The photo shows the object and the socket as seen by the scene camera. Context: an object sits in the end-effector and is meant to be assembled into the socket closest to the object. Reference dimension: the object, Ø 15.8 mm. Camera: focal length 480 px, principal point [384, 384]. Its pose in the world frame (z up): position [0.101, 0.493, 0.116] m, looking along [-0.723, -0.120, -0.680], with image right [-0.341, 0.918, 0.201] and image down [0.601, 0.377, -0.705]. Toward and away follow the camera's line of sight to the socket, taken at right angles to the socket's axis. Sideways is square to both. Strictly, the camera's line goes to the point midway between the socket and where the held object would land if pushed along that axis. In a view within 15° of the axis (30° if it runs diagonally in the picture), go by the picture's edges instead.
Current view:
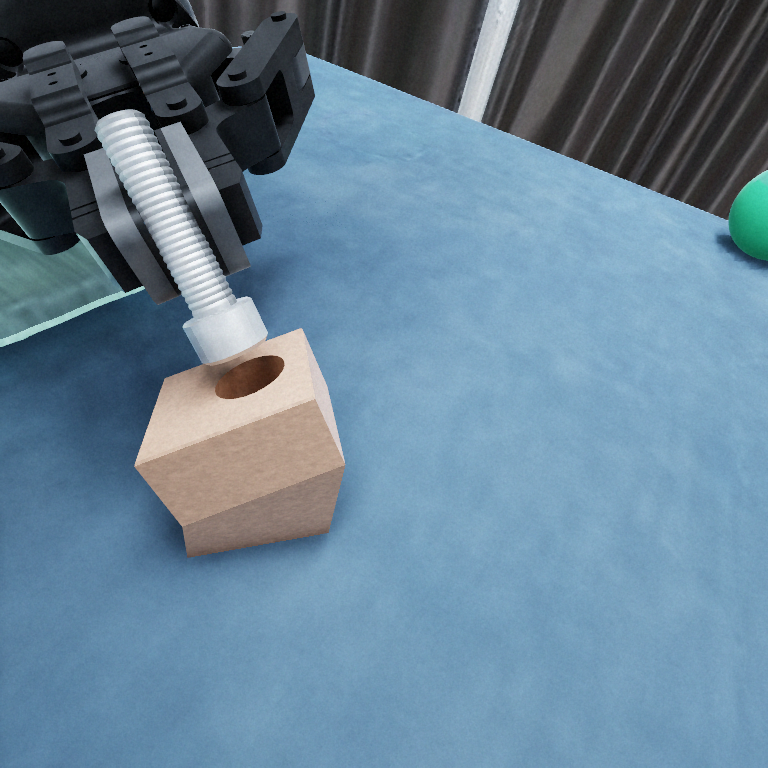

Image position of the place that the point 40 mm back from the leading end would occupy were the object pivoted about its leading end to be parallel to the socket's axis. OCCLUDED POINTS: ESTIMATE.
[139, 167]

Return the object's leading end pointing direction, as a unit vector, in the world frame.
[0.14, 0.60, -0.78]

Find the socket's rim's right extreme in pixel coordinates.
[283, 359]

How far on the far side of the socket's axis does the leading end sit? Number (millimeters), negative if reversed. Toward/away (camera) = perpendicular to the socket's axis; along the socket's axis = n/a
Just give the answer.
+2

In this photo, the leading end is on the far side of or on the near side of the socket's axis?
far side

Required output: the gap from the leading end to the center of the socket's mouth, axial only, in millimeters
6 mm

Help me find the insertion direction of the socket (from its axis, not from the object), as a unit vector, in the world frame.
[-0.01, 0.49, -0.87]

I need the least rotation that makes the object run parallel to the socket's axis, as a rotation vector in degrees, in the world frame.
[-8, 8, 4]

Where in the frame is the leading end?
[237, 350]

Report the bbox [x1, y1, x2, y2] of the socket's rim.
[214, 355, 284, 399]

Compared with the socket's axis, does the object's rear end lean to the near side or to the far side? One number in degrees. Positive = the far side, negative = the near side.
+12

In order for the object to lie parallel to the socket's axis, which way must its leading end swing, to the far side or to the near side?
far side

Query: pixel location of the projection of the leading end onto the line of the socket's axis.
[238, 354]

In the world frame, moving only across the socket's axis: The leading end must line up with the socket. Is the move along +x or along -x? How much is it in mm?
+x, 1 mm

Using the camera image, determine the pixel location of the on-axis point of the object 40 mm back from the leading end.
[144, 169]

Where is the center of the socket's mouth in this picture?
[249, 376]

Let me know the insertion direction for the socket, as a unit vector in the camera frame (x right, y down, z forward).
[0.28, 0.80, 0.54]

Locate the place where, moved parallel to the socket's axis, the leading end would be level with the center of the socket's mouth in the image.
[248, 372]

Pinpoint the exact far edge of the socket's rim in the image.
[242, 362]
